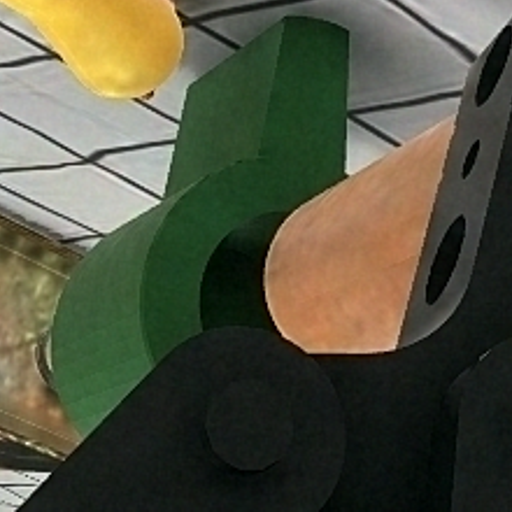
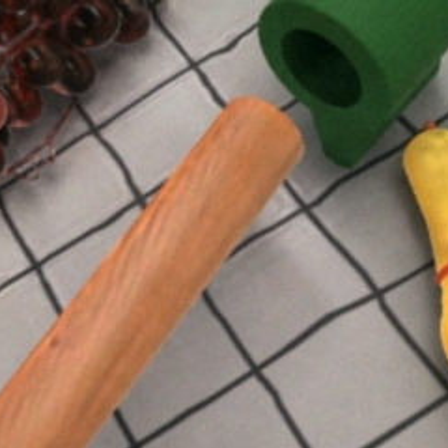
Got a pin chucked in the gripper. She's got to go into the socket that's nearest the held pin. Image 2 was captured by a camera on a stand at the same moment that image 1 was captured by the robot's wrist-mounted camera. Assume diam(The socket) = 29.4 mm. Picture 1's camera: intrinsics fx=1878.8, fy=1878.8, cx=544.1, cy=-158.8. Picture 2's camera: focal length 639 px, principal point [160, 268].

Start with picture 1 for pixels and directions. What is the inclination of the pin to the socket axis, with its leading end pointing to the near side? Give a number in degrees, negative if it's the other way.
-9
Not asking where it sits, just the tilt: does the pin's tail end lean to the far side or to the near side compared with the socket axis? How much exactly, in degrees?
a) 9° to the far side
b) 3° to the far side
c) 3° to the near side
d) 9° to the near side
d
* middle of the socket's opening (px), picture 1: [287, 303]
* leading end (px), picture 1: [348, 279]
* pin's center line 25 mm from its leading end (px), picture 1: [394, 260]
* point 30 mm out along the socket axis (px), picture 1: [363, 273]
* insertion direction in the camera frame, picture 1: [-0.48, 0.34, 0.81]
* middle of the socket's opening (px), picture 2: [320, 69]
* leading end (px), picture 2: [266, 128]
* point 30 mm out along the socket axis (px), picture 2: [253, 141]
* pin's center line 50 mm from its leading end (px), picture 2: [165, 260]
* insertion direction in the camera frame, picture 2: [0.67, -0.73, 0.13]
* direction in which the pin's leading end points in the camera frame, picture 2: [0.59, -0.77, 0.26]
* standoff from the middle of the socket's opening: 24.6 mm
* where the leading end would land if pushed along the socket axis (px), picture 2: [320, 69]
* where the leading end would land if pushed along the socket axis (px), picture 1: [287, 303]
